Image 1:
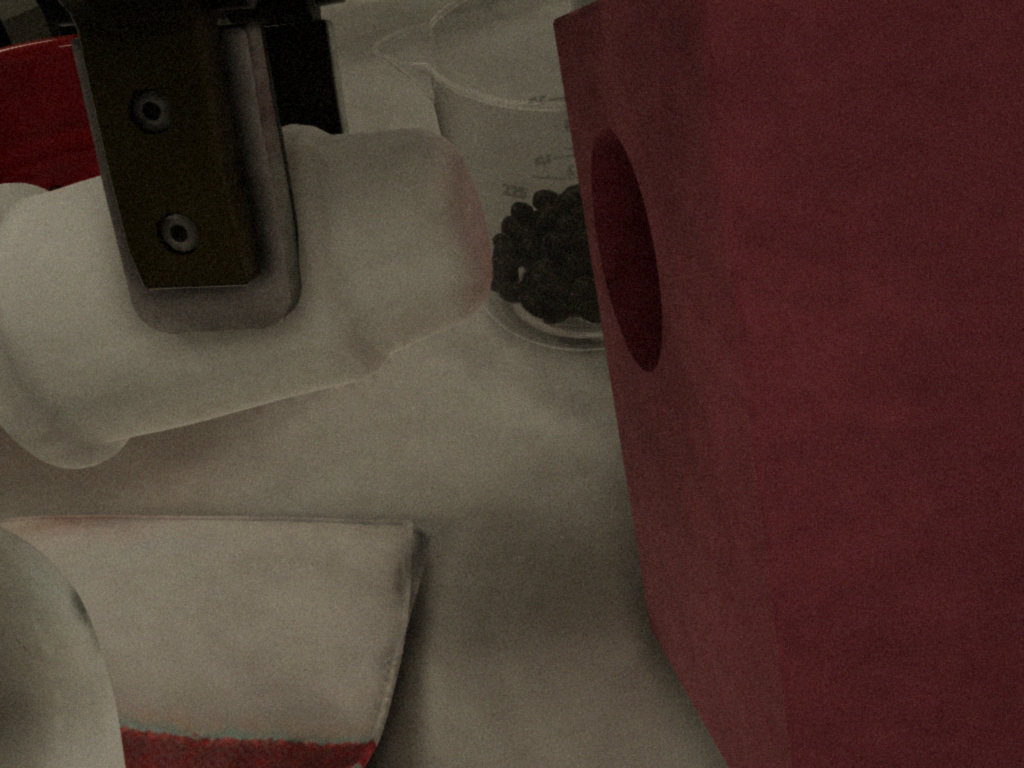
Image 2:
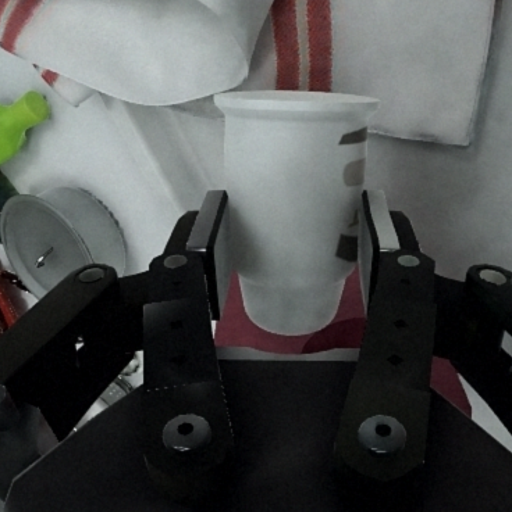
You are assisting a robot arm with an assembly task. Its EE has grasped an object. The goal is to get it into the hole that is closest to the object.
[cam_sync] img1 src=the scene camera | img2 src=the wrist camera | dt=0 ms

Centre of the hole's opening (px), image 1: [623, 251]
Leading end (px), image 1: [475, 216]
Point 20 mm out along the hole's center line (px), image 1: [510, 274]
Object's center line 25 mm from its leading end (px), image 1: [318, 257]
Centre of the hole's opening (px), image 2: [357, 349]
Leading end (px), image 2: [290, 321]
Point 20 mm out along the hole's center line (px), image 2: [349, 303]
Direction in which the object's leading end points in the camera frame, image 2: [-0.01, 0.88, 0.48]
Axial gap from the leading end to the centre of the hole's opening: 26 mm
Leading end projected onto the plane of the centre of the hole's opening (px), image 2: [305, 382]
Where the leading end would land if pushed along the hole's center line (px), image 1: [643, 182]
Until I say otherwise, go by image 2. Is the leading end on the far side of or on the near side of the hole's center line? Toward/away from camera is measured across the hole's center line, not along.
Near side
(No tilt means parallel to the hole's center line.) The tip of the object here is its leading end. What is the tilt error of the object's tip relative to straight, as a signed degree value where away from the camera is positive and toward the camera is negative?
-5°
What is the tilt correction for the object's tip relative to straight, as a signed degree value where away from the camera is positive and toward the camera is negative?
+5°
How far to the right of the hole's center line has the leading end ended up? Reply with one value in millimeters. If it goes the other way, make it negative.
-20
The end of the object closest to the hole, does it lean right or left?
It leans left.
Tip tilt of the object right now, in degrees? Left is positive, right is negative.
+14°
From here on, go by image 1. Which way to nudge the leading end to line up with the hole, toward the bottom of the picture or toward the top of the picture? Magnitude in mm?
10 mm down
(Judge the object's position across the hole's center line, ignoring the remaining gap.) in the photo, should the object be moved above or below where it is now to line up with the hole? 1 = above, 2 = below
2
